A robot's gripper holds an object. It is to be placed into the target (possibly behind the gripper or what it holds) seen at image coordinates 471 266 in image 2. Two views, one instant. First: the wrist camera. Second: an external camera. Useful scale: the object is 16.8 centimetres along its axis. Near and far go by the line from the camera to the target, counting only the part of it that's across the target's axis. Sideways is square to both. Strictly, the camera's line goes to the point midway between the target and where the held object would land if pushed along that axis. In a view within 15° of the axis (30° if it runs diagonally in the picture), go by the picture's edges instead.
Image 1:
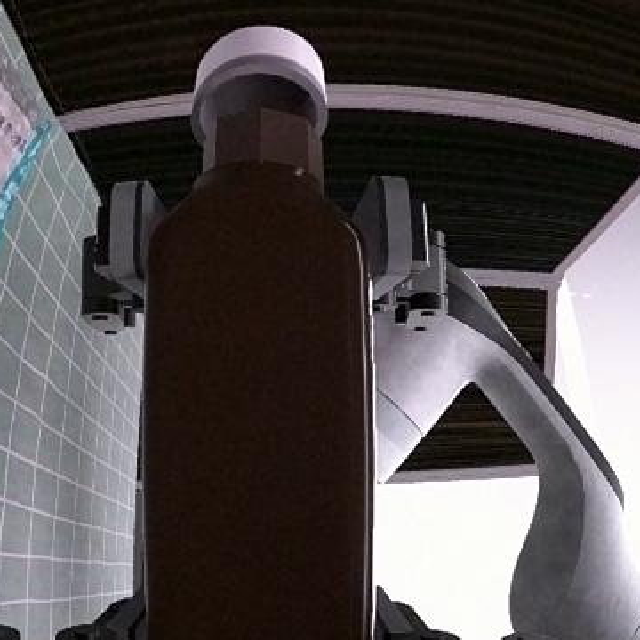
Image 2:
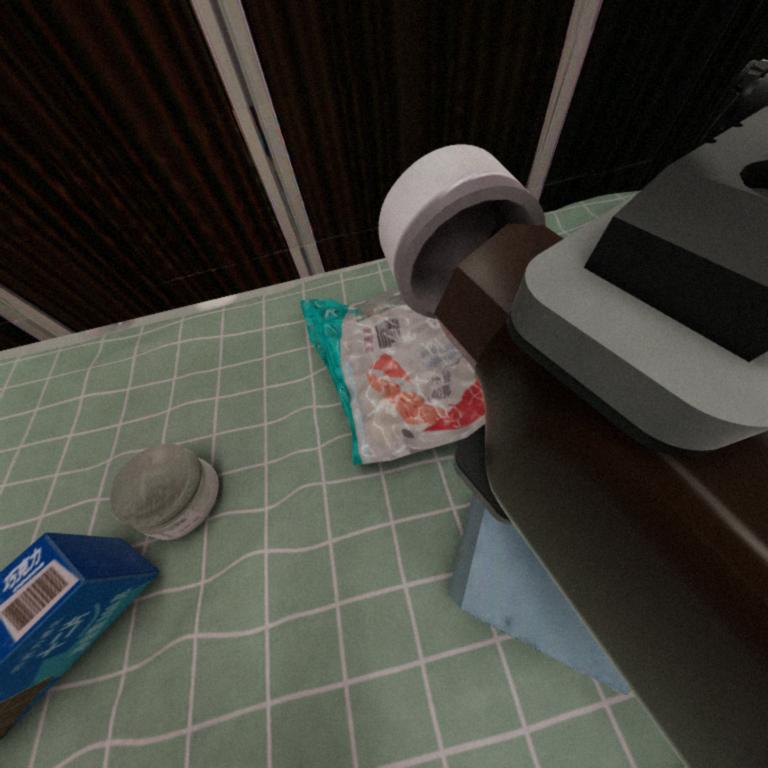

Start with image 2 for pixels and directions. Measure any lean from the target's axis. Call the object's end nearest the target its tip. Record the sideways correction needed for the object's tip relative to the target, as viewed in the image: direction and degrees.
Right, 11°
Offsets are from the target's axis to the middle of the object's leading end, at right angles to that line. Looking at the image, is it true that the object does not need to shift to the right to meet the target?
Yes
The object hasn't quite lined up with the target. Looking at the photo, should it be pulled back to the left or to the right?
It should be pulled back to the left.
